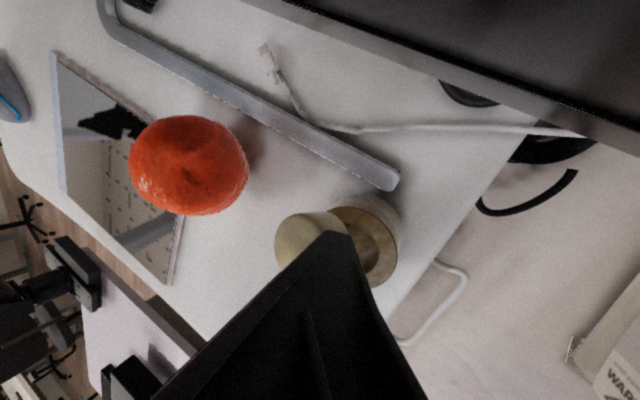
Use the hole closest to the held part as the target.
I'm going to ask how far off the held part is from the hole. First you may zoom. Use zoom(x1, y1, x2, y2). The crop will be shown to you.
zoom(260, 140, 450, 330)
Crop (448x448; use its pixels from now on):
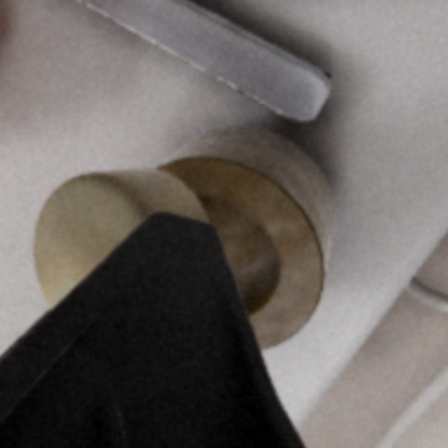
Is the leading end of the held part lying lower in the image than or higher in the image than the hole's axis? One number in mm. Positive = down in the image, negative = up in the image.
-20
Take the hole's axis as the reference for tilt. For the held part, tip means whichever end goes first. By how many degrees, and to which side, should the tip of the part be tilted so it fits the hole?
11° to the left
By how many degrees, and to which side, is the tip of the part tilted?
11° to the right
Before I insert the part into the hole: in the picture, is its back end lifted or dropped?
Lifted
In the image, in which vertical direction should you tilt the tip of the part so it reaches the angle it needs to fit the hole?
Up
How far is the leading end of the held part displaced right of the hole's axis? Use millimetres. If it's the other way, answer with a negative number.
-4
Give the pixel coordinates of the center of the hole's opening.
(211, 259)
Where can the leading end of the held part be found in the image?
(146, 243)
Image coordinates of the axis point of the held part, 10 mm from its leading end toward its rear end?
(115, 253)
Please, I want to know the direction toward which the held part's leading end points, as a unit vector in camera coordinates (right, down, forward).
[0.57, -0.03, 0.82]
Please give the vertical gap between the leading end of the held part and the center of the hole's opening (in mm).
34 mm
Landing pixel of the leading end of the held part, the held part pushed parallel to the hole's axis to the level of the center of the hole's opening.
(199, 187)
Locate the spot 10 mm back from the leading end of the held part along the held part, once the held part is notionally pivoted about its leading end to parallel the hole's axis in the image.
(124, 266)
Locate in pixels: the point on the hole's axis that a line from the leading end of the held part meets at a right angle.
(164, 334)
